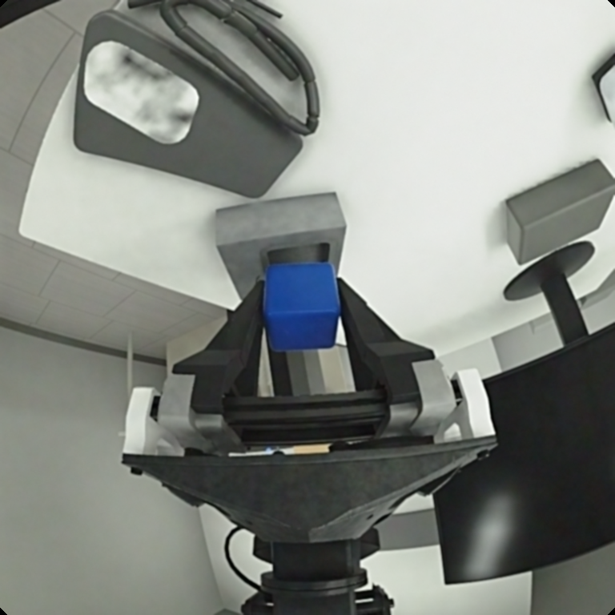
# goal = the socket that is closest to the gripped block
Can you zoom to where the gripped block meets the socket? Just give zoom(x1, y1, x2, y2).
zoom(200, 180, 380, 360)
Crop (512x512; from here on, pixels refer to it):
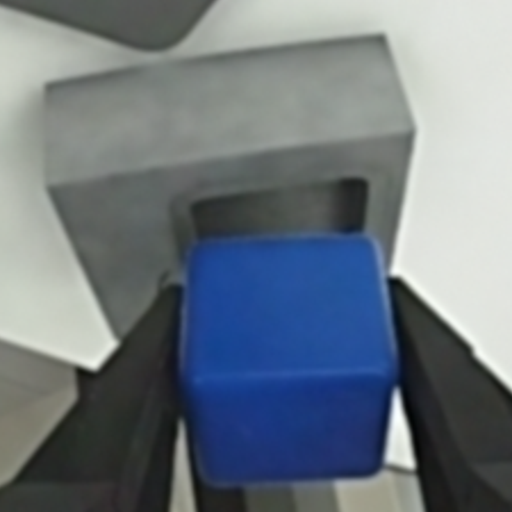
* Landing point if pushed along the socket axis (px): (271, 228)
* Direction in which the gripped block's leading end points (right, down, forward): [-0.05, -0.78, 0.63]

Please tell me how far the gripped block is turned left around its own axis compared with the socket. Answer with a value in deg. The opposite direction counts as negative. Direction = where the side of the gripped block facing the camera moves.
-1

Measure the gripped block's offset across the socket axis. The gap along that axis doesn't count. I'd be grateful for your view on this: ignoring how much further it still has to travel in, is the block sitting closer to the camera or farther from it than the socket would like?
closer

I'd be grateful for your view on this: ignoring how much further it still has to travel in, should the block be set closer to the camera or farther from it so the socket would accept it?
farther

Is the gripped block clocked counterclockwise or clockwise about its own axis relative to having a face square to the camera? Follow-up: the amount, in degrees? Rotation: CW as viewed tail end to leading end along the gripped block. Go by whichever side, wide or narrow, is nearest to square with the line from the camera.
Clockwise, 1°

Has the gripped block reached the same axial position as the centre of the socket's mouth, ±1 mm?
No

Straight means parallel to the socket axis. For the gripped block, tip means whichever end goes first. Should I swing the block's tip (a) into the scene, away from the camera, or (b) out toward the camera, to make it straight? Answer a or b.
b

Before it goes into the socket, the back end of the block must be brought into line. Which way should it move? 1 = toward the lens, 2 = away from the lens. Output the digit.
2
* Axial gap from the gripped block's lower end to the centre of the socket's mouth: 18.1 mm
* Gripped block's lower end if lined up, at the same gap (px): (293, 301)
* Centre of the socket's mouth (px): (280, 236)
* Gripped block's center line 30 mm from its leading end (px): (289, 401)

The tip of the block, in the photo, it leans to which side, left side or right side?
right

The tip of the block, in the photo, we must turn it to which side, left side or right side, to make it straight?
left
